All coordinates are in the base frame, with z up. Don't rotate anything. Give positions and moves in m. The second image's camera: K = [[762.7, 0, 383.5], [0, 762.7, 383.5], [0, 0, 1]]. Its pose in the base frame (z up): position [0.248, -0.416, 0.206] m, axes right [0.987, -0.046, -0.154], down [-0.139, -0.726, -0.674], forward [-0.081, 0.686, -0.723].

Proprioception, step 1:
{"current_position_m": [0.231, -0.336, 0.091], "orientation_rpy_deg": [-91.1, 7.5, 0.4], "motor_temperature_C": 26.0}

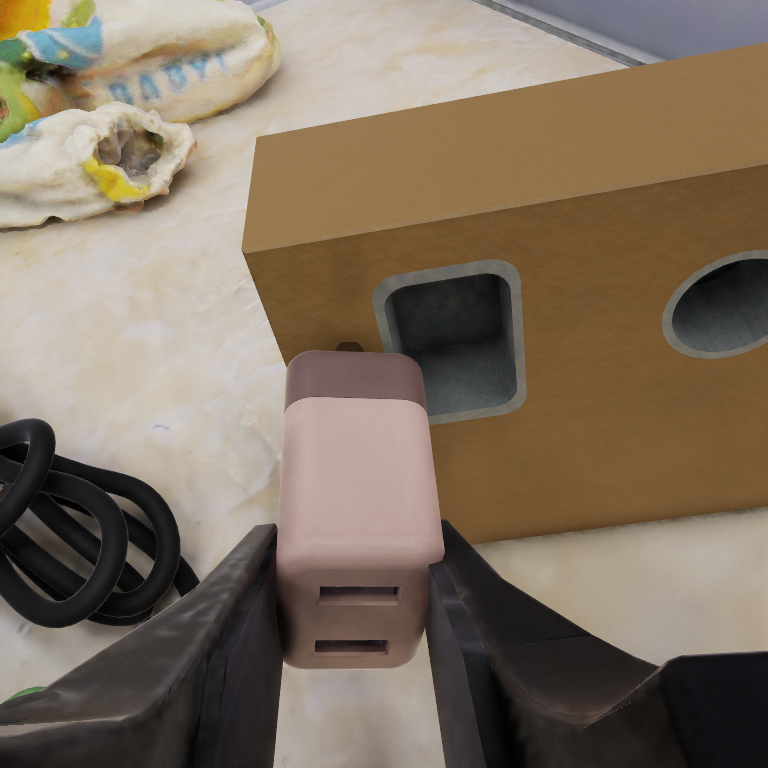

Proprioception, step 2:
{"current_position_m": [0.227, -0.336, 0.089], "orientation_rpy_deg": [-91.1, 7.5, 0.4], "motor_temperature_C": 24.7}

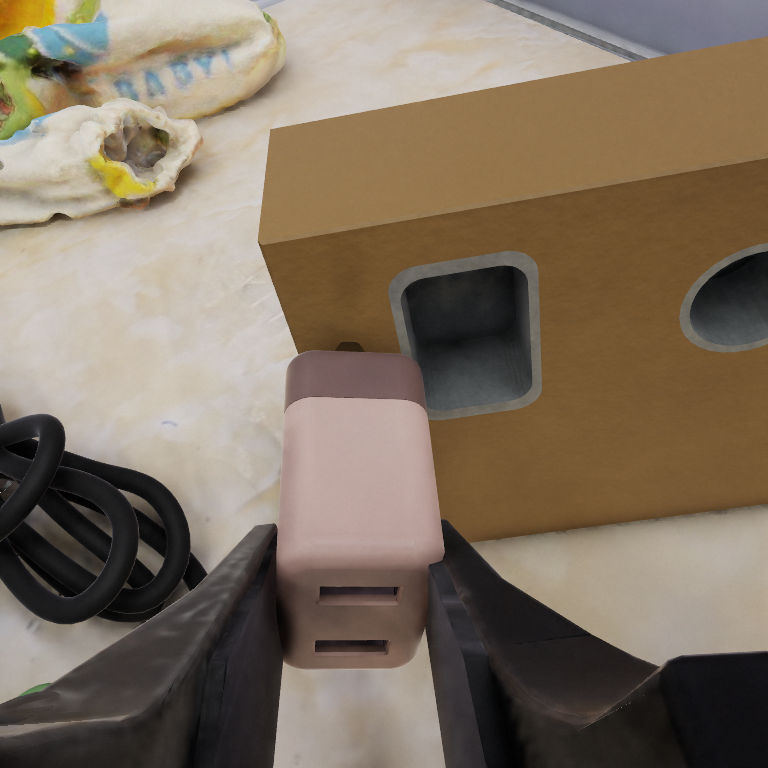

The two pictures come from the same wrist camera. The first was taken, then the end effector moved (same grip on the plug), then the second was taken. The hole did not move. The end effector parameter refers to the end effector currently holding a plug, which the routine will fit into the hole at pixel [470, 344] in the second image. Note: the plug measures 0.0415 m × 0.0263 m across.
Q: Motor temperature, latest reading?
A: 24.7 C

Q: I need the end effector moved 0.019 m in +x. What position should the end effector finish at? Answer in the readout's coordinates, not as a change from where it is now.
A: [0.246, -0.336, 0.089]

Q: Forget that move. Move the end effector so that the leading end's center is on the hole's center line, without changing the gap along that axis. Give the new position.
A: [0.255, -0.336, 0.087]
